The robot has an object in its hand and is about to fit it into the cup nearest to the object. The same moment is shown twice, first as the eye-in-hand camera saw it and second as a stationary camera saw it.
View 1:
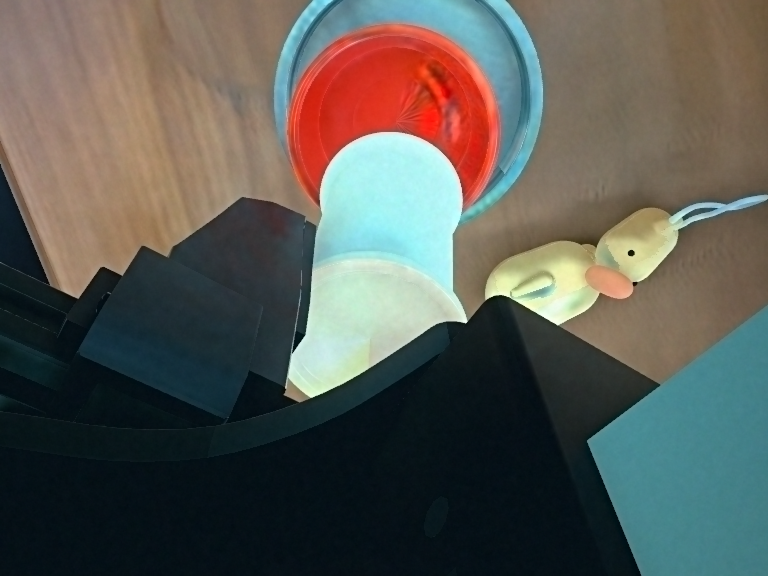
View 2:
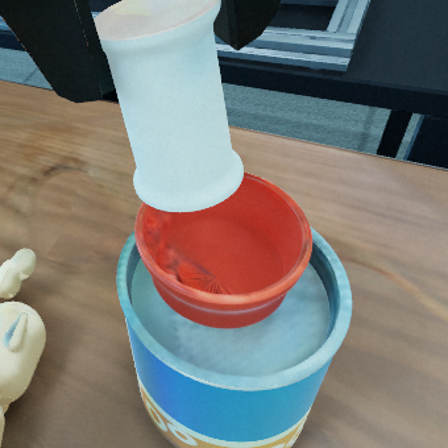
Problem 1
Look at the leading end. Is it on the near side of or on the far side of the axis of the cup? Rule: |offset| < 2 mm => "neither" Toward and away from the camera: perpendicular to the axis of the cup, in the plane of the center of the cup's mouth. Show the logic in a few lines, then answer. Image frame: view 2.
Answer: Leading end at [187, 177], cup at [218, 226]
Gap along the axis ≈ 14.7 mm
Pushed straight in, it lands at [187, 211]
Its miss has a component of 13.7 px to the far side
Scale that way ≈ 2.69 px/mm
Offset = 13.7 / 2.69 = 5.1 mm
So: far side
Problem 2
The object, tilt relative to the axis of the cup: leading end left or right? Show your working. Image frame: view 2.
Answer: Leading end at [187, 177]
30 mm back along its center line: [167, 83]
If it were straight, that would be at [185, 90]
The difference has a component of 19.1 px left
At about 4.3 px/mm, that's 19.1 / 4.3 = 4.4 mm
Its rear end leans asin(4.4 / 30) = 8° that way, so its leading end points right
So: right
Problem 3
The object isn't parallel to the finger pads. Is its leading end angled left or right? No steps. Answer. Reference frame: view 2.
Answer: left
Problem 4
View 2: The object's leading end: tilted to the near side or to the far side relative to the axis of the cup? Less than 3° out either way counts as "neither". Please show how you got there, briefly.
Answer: If it were straight, the object would be seen about 43° from end-on
It's seen about 52° from end-on
Its rear end leans 52 - 43 = 9° to the far side, so its leading end points to the near side
So: near side
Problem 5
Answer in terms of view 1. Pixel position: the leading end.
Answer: [391, 198]
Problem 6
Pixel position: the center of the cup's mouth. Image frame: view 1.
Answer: [393, 138]
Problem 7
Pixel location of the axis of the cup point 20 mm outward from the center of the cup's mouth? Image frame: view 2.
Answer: [220, 178]
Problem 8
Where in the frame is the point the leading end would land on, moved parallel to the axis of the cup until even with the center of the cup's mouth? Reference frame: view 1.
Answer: [392, 182]
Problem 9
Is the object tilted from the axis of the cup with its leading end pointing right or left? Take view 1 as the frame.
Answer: right
